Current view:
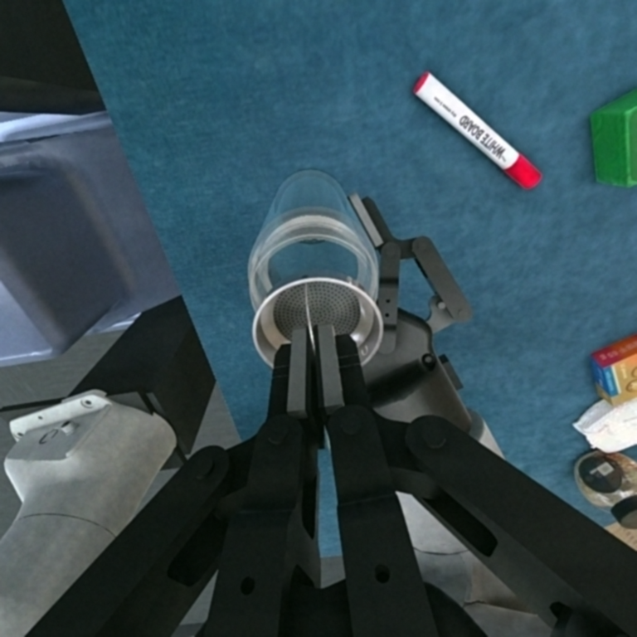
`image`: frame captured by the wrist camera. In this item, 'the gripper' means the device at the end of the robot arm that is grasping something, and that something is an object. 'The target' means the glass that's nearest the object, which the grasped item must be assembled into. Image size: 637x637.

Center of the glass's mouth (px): [314, 296]
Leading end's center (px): [317, 314]
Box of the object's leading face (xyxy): [268, 270, 365, 351]
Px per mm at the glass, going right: 2.1
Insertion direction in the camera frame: [-0.03, -0.52, 0.85]
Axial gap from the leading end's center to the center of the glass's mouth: 18.7 mm
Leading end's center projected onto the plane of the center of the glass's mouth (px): [315, 294]
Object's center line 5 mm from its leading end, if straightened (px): [317, 321]

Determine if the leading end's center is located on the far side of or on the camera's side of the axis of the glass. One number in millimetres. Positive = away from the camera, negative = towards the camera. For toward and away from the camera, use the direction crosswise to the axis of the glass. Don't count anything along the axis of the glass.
-0.6

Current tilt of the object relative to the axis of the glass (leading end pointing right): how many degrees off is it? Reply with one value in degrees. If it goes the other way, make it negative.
0

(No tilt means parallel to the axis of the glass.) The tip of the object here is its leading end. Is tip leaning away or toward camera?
toward

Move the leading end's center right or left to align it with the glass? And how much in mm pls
Left, 0.9 mm
